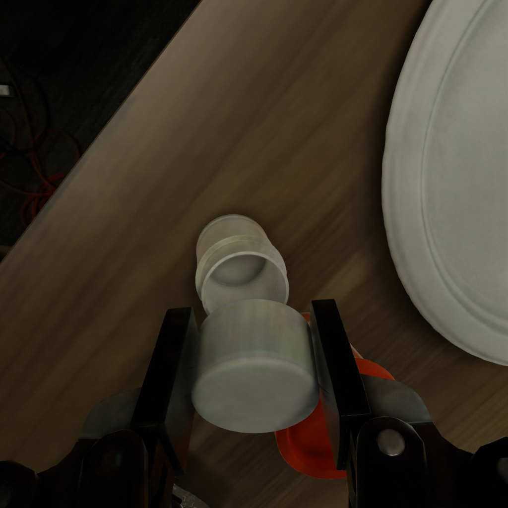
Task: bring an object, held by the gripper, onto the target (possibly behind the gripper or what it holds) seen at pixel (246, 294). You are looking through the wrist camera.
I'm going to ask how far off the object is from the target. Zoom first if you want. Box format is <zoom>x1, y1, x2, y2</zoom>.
<zoom>90, 210, 360, 480</zoom>
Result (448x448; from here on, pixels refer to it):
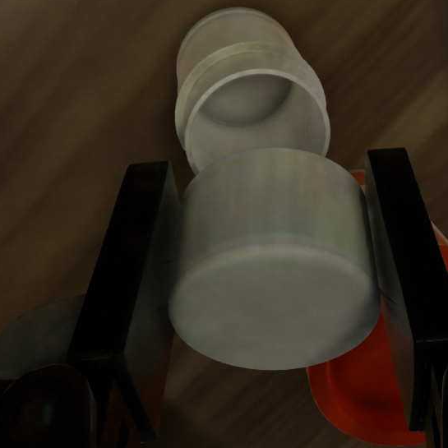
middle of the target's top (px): (259, 139)
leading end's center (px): (273, 214)
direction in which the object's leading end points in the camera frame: [-0.01, -0.61, 0.79]
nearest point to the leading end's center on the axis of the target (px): (274, 186)
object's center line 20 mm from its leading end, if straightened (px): (295, 288)
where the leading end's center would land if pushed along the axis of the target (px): (258, 164)
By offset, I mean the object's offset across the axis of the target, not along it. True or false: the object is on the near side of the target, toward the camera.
False
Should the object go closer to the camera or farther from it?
Closer
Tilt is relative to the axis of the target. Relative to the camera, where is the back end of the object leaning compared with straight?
Away from the camera
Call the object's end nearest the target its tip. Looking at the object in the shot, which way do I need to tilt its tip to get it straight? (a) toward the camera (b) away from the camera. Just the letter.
b
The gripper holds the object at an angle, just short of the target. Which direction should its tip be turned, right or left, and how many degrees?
Left, 12 degrees
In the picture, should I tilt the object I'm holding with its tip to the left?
Yes
